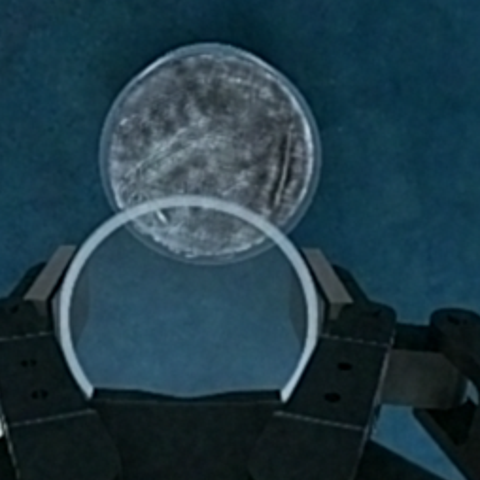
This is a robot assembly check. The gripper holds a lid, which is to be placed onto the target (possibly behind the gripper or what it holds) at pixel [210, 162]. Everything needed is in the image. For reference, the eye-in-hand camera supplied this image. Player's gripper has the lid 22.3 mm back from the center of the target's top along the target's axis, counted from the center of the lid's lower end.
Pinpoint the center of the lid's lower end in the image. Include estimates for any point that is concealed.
(188, 318)
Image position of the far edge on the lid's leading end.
(186, 429)
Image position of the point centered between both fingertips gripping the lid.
(189, 284)
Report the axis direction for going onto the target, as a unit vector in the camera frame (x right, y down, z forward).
[-0.02, -0.19, 0.98]
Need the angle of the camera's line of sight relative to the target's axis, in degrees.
14 deg
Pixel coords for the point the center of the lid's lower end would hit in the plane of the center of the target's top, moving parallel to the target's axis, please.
(190, 278)
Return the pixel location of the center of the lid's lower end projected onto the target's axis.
(211, 186)
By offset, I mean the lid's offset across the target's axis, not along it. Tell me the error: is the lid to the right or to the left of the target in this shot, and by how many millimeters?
To the left, 4 millimeters
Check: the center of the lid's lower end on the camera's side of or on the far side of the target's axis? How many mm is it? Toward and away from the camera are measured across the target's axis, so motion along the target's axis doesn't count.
Far side, 33 mm
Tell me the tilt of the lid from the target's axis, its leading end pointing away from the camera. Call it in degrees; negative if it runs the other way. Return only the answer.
+15
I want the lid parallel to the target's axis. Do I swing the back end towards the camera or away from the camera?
Away
